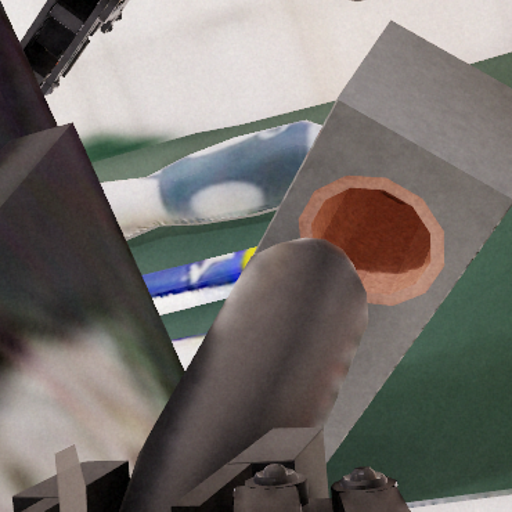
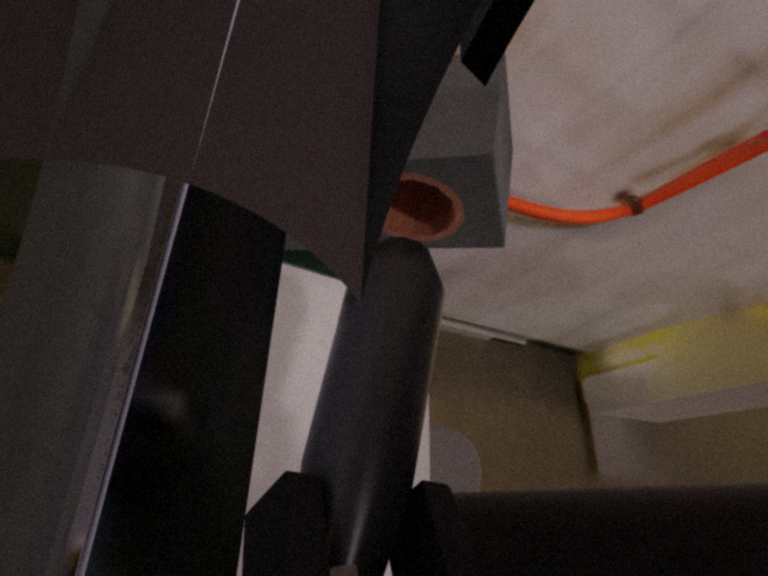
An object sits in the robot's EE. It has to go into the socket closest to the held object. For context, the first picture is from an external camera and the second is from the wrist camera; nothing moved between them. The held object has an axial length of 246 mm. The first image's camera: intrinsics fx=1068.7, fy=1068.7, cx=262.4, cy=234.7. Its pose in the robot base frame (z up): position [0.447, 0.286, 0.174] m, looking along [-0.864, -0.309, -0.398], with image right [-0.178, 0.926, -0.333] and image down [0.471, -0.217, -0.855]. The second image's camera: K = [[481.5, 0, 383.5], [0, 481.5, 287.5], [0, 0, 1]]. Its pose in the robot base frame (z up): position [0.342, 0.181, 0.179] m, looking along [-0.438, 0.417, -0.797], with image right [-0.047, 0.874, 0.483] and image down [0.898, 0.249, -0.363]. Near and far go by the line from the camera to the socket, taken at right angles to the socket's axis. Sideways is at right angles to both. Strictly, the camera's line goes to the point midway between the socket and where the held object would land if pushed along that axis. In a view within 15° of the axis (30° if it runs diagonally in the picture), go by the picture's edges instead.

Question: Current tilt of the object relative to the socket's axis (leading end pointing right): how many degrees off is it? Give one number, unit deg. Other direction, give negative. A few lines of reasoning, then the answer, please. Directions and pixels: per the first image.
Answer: Leading end at (318, 269)
30 mm back along its center line: (267, 374)
If it were straight, that would be at (263, 369)
The difference has a component of 5.2 px right
At about 6.32 px/mm, that's 5.2 / 6.32 = 0.8 mm
Its rear end leans asin(0.8 / 30) = 2° that way, so its leading end points left
Final answer: -2
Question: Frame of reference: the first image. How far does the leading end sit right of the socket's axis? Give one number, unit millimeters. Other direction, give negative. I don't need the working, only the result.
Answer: -6.4
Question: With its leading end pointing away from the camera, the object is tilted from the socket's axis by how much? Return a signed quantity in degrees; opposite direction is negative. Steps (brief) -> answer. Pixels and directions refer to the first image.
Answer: If it were straight, the object would be seen about 37° from end-on
It's seen about 38° from end-on
Its rear end leans 38 - 37 = 1° away from the camera, so its leading end points towards the camera
Final answer: -1
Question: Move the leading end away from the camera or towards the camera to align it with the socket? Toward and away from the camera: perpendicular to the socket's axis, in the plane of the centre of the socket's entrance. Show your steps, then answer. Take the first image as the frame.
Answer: The first image: leading end at (318, 269), socket at (370, 242)
The second image: leading end at (403, 252), socket at (412, 210)
Let g be the gap along the axis, d the offset away from the first image's camera, and s the offset to the right in the first image
s ≈ -6.4 mm
In the first image it looks 8.6 mm out along the axis: 0.56 g + 0.83 d + 0.02 s = 8.6
In the second image it looks 0.1 mm across the axis (right is positive): -0.91 d + 0.41 s = 0.1
Solving: g = 20.0 mm, d = -3.0 mm
Final answer: Away
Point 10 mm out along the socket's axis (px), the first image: (357, 269)
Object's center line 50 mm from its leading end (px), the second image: (360, 455)
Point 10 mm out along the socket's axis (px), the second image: (406, 237)
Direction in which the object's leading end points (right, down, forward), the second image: [0.20, -0.86, 0.47]
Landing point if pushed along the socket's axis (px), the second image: (416, 194)
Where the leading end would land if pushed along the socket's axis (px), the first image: (347, 216)
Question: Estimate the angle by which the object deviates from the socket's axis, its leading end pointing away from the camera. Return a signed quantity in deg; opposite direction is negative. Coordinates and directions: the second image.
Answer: -2
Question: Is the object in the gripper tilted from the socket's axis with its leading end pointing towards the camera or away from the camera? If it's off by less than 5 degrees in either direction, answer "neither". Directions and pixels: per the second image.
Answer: neither
